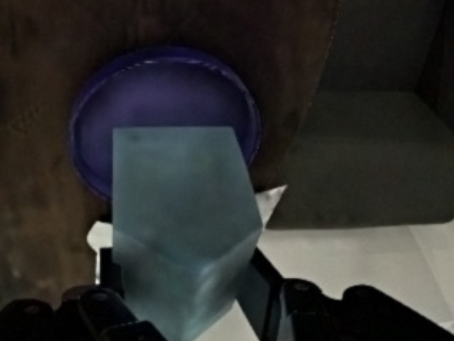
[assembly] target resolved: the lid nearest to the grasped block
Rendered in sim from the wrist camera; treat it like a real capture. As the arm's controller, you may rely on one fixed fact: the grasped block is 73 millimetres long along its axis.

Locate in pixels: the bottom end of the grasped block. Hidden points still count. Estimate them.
(168, 172)
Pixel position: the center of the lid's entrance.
(166, 145)
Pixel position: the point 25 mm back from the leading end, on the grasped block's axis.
(176, 214)
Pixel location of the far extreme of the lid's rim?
(178, 208)
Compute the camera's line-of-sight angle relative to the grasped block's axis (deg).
43 deg
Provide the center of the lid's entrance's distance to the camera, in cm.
21.6 cm
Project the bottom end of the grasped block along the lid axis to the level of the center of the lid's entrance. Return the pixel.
(162, 138)
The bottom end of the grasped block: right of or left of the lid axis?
left
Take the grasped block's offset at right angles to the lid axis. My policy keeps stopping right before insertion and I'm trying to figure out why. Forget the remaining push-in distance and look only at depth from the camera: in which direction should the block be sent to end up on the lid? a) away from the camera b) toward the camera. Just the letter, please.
a
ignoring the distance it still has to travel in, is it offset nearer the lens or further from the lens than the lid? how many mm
nearer the lens, 4.8 mm
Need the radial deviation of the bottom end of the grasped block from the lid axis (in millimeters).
5.0 mm
